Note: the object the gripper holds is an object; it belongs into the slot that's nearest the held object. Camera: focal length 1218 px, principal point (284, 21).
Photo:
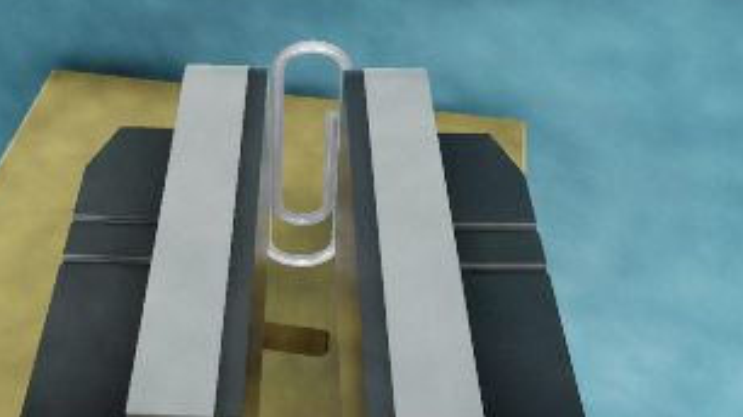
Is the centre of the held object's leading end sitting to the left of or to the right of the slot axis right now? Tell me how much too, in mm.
right, 1.9 mm

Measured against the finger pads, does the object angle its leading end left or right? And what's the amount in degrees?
0 deg

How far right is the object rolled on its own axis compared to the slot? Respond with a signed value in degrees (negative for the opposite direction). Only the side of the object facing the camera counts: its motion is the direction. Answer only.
+9

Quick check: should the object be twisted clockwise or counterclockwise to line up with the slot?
clockwise

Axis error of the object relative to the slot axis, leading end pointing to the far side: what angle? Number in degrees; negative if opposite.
+10

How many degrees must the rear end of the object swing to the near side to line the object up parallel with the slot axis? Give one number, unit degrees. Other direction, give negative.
-10

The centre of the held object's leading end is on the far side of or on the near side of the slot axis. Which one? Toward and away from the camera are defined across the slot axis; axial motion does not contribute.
near side

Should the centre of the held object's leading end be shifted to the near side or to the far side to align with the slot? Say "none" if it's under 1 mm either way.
far side

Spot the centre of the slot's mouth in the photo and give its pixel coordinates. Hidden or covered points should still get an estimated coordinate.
(279, 337)

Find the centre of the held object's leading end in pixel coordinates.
(300, 264)

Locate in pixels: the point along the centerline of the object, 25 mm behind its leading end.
(305, 77)

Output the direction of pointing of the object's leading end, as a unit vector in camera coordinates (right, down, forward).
[-0.01, 0.74, 0.67]

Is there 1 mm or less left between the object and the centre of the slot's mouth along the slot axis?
no
